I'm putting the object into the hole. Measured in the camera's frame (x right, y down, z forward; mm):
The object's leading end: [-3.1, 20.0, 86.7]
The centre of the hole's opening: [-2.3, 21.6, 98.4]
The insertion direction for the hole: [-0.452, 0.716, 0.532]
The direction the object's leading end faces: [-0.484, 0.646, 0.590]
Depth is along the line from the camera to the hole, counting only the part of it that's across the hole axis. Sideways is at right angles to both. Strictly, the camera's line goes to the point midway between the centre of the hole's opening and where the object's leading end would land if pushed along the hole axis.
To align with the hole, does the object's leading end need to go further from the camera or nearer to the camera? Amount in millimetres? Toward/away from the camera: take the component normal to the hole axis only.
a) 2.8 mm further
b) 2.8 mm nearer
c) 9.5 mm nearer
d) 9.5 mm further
d
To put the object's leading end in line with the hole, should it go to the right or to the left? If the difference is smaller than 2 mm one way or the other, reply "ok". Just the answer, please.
ok
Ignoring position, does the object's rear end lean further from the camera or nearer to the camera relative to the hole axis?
Nearer
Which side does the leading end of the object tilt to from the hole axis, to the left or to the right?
Left
